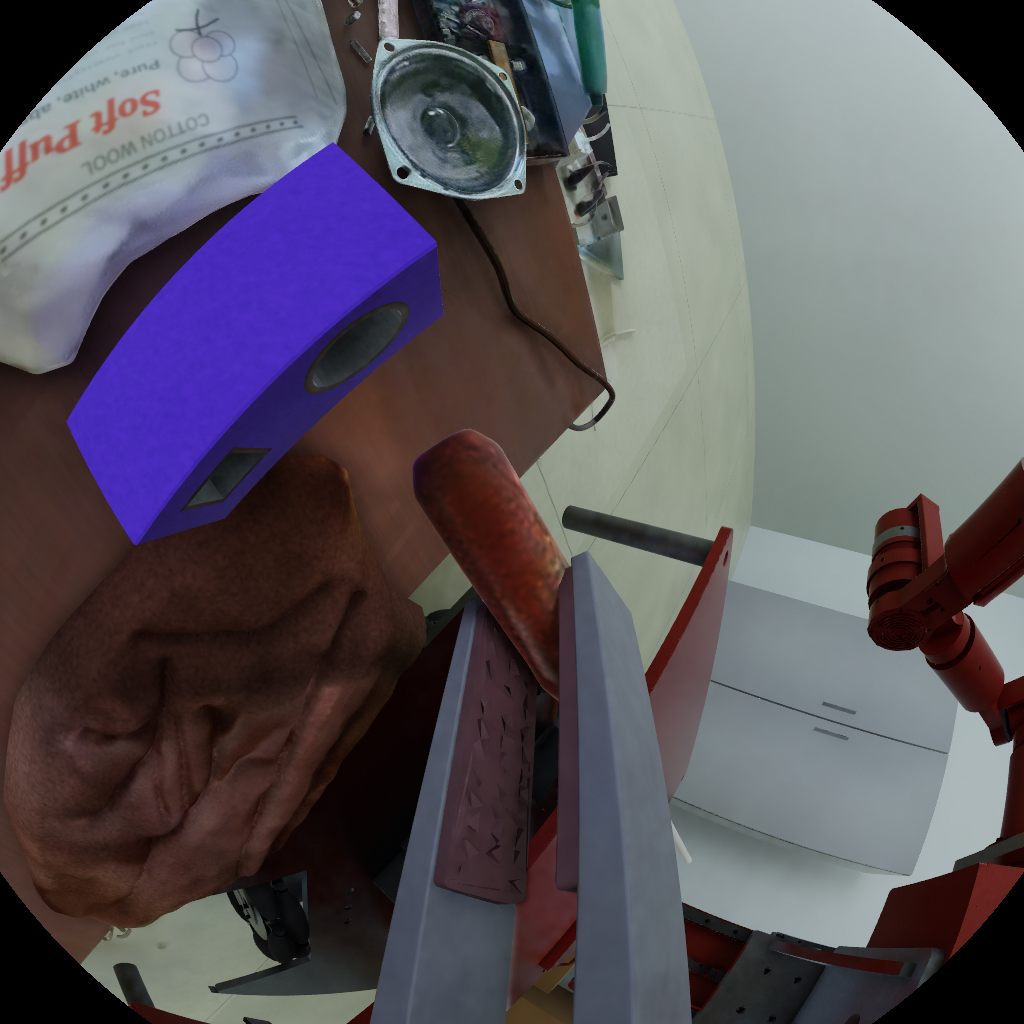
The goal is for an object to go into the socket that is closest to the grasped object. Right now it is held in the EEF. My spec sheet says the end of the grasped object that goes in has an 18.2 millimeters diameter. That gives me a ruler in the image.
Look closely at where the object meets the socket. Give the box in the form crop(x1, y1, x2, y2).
crop(140, 230, 730, 820)
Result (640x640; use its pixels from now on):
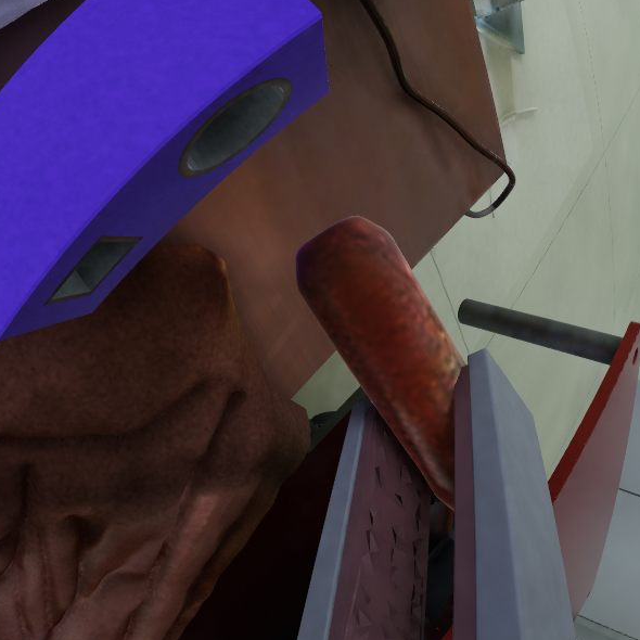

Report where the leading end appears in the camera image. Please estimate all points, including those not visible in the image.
[325, 231]

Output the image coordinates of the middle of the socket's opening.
[236, 129]

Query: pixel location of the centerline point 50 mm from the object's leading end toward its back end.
[467, 464]

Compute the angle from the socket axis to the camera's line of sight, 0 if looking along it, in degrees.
70°

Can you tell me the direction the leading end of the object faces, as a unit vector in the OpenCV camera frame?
[-0.50, -0.85, -0.16]

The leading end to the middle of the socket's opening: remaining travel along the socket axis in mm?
25 mm

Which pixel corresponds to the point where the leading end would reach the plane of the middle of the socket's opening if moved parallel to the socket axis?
[236, 125]

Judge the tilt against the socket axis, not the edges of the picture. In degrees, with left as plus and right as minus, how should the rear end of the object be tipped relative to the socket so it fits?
-9°

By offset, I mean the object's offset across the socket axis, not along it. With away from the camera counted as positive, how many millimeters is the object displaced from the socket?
-2 mm

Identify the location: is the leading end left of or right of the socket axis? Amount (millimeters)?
0 mm

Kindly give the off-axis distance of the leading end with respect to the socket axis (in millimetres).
2 mm

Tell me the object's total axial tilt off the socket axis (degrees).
9°
